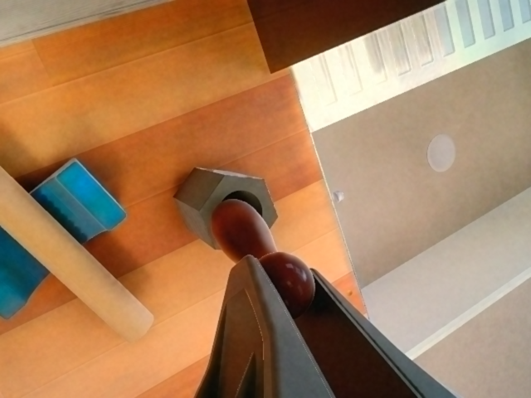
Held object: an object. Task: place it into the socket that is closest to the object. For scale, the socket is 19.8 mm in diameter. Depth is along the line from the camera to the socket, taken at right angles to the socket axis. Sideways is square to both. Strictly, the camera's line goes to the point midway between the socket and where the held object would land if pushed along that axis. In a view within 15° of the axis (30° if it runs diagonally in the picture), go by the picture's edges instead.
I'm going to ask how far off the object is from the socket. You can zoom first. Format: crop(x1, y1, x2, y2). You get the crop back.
crop(180, 140, 360, 320)
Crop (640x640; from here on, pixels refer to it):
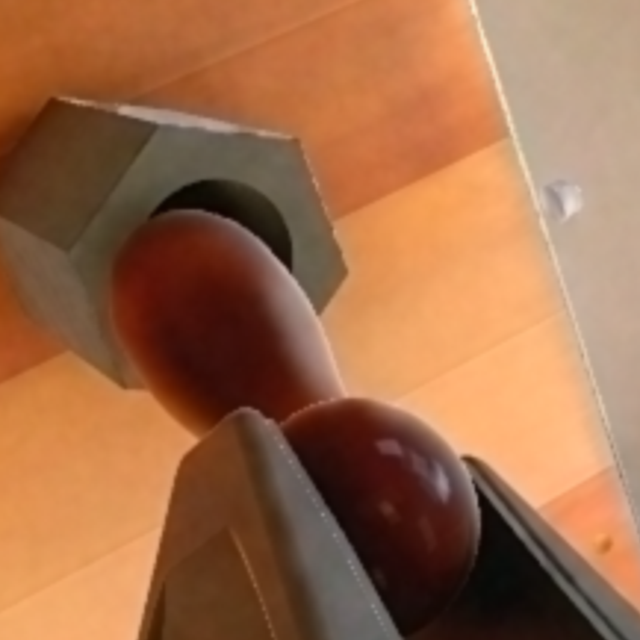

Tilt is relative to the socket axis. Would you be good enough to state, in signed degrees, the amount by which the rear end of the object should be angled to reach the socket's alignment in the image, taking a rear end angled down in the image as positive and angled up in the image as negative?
-9°

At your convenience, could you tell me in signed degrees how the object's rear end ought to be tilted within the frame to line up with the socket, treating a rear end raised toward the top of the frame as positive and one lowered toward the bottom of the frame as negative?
+9°

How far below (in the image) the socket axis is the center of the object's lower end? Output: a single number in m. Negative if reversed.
0.0034

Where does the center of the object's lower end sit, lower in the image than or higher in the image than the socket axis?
Lower

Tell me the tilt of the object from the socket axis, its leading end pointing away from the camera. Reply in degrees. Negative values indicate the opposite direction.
4

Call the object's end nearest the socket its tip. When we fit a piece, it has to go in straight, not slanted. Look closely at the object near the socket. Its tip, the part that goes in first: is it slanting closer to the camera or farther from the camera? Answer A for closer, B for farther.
B

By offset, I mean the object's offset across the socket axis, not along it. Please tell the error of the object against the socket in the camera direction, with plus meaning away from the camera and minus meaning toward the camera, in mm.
-4.4 mm

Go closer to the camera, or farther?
Farther.

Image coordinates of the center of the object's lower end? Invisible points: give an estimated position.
(181, 280)

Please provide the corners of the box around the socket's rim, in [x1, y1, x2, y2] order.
[133, 178, 292, 347]

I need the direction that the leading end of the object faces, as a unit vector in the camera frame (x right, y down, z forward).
[-0.28, -0.24, 0.93]

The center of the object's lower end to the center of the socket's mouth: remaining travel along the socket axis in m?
0.0038 m

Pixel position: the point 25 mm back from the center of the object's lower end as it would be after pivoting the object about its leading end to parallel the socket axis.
(269, 323)

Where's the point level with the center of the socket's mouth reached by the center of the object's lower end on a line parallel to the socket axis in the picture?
(170, 275)
